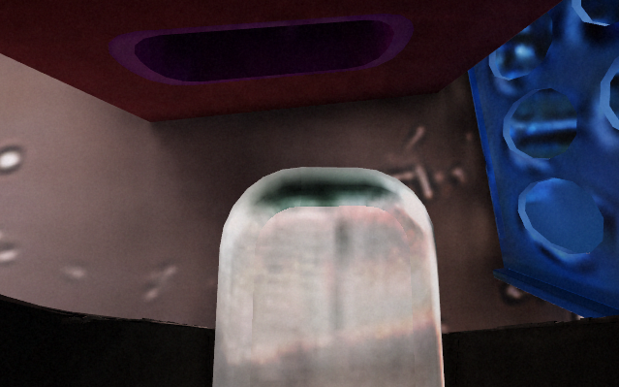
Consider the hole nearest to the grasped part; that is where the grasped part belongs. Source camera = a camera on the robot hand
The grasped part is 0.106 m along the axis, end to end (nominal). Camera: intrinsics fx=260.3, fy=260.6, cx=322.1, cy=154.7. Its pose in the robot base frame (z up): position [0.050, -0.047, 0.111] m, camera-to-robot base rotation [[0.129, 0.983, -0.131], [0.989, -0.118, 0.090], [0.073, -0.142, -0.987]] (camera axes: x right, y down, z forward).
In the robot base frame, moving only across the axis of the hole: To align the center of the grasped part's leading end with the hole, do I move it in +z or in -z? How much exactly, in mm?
15.9 mm +z
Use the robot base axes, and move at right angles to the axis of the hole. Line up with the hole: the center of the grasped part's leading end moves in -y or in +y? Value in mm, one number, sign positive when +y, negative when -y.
-12.3
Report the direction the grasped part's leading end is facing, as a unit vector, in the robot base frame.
[-0.99, 0.13, 0.01]
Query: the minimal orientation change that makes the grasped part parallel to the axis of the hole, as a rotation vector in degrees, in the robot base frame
[0, -1, 8]
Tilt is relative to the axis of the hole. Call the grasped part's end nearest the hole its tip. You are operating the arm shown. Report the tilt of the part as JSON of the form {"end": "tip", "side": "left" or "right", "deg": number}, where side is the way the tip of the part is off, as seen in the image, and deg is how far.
{"end": "tip", "side": "right", "deg": 8}
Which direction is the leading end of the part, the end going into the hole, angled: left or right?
right
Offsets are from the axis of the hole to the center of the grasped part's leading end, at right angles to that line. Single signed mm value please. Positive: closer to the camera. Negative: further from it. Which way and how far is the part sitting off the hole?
-16.3
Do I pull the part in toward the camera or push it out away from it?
Pull it in toward the camera, 16.3 mm.
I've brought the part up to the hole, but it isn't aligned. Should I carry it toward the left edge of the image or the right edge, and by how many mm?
The left edge, 11.7 mm
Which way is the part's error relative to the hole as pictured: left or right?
Right
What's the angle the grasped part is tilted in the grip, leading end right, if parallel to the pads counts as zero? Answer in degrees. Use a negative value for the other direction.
0
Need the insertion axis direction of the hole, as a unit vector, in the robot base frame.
[-1.00, 0.00, 0.00]
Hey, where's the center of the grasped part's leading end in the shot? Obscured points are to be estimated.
[329, 167]
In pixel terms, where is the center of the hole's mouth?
[272, 55]
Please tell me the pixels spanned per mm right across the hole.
3.9
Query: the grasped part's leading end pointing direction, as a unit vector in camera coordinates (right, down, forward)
[0.00, -0.99, 0.13]
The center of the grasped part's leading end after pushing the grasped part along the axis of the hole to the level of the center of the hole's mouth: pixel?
[317, 77]
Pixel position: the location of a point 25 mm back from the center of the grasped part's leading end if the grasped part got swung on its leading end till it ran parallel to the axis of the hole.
[340, 252]
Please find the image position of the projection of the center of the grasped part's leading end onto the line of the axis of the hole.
[285, 168]
